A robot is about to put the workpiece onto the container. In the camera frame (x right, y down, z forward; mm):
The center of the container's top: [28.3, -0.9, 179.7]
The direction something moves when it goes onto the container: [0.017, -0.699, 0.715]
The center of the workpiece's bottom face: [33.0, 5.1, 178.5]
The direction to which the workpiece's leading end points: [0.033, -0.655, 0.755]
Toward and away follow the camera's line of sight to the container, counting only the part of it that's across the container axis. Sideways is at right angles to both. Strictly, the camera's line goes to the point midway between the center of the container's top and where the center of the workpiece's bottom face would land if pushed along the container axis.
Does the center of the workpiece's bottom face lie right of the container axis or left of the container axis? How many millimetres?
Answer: right, 4.0 mm
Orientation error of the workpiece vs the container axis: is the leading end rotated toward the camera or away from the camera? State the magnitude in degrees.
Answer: away, 4°
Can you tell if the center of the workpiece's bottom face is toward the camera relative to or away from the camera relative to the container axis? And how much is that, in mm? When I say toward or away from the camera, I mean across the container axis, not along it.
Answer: away, 4.5 mm
